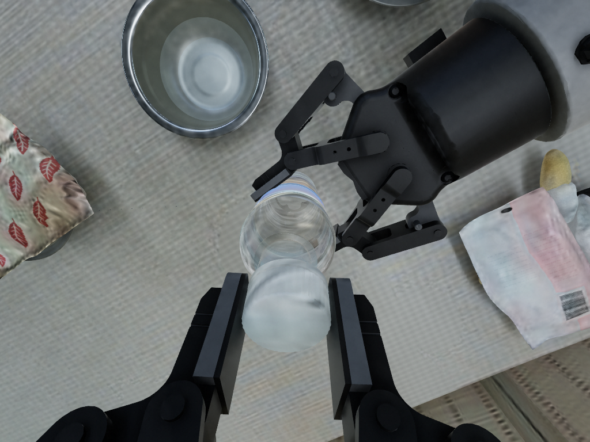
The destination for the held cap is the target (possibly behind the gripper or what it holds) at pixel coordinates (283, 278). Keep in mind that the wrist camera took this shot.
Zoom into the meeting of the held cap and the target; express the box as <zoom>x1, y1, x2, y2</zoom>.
<zoom>220, 200, 380, 360</zoom>
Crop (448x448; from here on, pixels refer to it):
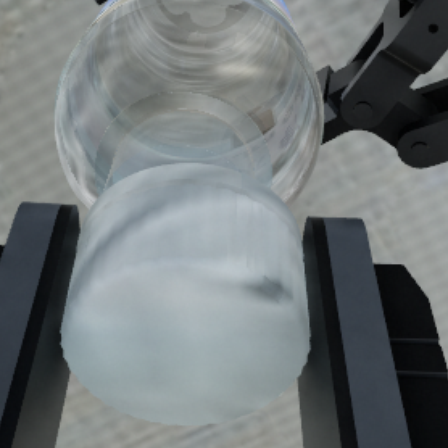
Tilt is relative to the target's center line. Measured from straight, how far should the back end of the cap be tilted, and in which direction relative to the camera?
16°, toward the camera
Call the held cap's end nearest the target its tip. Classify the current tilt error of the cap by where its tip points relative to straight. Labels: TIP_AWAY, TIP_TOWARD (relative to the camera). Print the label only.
TIP_TOWARD
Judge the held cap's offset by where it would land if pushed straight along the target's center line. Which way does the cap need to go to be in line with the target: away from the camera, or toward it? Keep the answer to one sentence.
It needs to go away from the camera.
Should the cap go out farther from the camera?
Yes
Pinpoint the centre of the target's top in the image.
(178, 218)
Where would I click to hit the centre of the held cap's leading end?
(190, 251)
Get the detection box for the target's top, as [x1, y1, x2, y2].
[98, 144, 258, 288]
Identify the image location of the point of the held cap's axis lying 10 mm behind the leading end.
(188, 310)
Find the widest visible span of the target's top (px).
160
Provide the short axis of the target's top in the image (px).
144
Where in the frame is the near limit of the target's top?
(185, 143)
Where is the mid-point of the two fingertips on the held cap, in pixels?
(187, 294)
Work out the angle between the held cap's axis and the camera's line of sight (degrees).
46
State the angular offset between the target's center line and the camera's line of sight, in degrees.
27
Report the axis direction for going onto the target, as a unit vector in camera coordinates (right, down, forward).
[0.02, -0.26, 0.97]
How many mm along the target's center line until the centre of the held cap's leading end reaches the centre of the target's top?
15 mm
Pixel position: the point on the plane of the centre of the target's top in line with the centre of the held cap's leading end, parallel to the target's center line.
(194, 202)
